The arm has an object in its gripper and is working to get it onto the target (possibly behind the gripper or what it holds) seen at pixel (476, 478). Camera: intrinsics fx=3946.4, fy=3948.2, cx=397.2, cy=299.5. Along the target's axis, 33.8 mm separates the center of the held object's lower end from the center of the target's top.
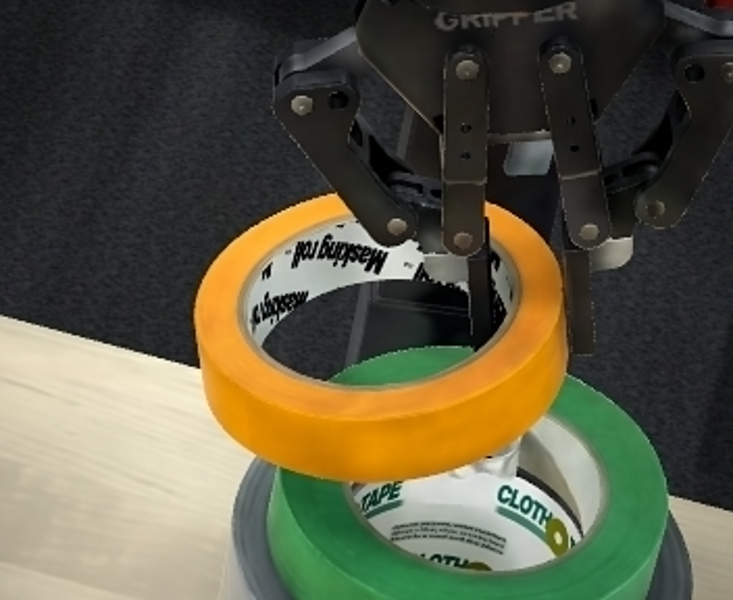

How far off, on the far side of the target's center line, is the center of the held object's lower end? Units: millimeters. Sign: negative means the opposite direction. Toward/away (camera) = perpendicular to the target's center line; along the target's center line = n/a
3.8

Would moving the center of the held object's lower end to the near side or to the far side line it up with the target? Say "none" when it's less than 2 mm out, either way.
near side

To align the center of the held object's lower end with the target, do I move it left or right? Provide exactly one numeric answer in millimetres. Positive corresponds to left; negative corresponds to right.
-32.9

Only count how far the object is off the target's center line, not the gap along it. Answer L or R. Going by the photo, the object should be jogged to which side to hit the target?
R

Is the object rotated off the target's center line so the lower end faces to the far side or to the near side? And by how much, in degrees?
1 deg to the near side

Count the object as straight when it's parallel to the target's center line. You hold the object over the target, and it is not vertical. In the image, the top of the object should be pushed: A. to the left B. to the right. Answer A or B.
B

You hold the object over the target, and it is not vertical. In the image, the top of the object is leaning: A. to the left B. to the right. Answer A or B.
A
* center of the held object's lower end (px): [385, 362]
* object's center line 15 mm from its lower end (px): [381, 322]
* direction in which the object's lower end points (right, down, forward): [0.08, 0.78, 0.62]
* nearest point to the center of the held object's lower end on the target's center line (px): [495, 394]
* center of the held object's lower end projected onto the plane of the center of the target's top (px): [368, 446]
